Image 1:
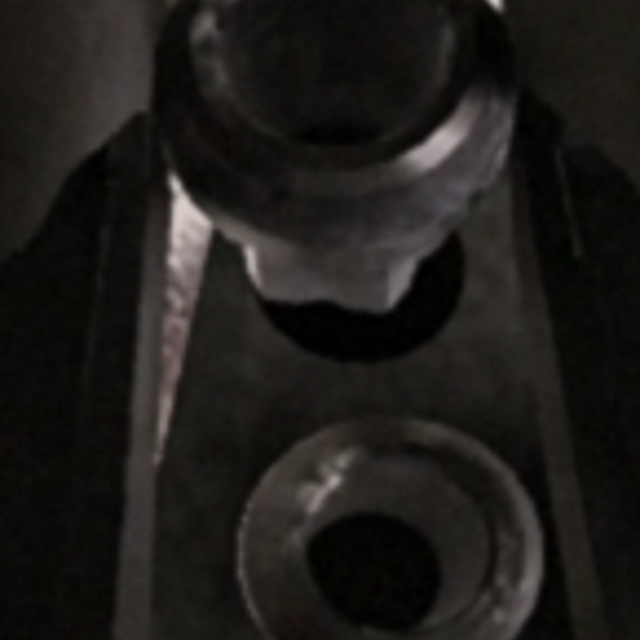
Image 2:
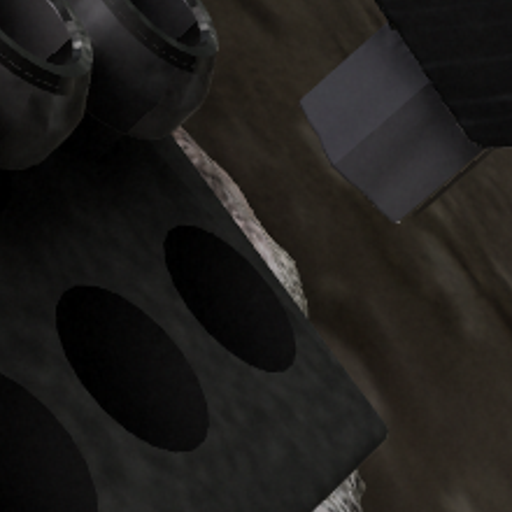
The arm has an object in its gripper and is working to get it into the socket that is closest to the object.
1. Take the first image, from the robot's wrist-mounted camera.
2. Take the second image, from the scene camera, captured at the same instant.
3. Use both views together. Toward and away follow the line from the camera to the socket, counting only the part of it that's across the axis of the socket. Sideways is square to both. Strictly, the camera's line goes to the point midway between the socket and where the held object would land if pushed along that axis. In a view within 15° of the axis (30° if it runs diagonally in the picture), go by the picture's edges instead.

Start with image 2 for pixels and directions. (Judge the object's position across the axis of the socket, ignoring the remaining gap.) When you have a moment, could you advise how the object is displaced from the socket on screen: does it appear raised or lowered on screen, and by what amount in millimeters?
Raised, 2 mm

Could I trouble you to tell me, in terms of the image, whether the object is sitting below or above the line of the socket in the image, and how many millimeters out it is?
Above, 2 mm

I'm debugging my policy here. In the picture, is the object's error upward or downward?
Upward

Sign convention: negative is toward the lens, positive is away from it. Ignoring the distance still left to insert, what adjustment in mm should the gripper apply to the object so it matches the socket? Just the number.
-3

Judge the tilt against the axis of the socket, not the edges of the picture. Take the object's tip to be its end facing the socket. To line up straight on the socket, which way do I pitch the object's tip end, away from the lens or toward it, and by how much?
Away from the lens, 5°

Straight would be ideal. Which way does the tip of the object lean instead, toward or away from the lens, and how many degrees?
Toward the lens, 5°

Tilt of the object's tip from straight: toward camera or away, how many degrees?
Toward, 5°
